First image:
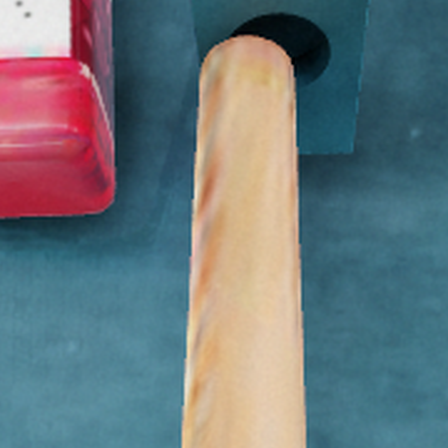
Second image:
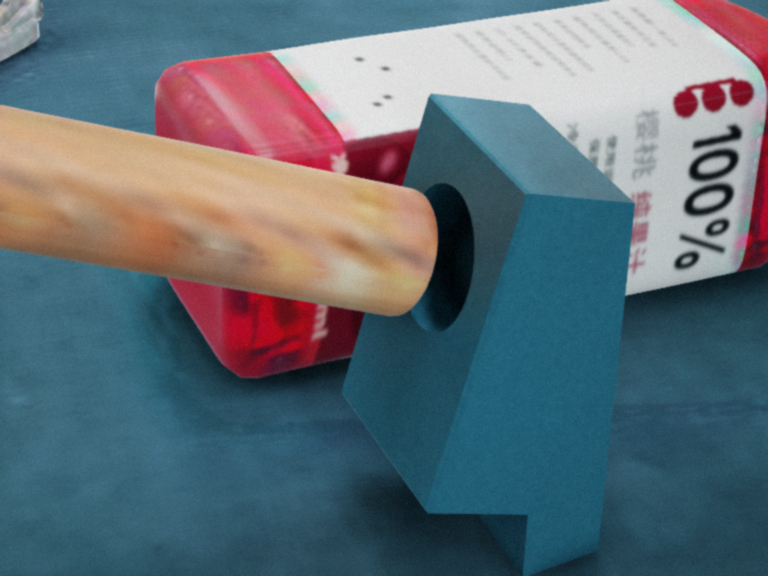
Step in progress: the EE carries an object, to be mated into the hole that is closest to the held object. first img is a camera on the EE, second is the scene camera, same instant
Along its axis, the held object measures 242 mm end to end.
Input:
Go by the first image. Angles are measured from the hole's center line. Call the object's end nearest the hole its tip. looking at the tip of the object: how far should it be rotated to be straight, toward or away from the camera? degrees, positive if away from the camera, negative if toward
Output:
-6°

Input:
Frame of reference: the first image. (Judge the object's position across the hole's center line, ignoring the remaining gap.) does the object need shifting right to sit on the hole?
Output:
yes

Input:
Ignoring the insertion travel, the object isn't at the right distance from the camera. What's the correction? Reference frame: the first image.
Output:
Bring it closer to the camera.
